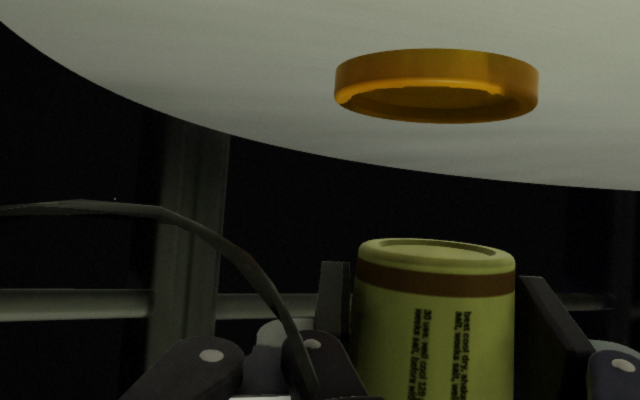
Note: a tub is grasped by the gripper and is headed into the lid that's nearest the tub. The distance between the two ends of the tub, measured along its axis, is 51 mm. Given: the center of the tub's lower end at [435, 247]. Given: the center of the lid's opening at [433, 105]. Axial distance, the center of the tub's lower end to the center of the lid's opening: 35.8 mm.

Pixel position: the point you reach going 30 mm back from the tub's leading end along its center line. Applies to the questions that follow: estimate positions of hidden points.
[427, 367]

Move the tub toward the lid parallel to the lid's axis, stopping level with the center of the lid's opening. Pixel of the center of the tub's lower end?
[444, 102]

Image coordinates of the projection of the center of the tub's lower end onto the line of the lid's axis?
[424, 246]

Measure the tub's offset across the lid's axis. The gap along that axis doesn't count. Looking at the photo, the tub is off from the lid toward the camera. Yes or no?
Yes

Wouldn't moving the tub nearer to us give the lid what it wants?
No

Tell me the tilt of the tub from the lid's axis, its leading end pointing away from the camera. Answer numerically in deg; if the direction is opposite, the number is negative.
-7

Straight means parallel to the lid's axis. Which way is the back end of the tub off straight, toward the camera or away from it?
Away from the camera, by 7°.
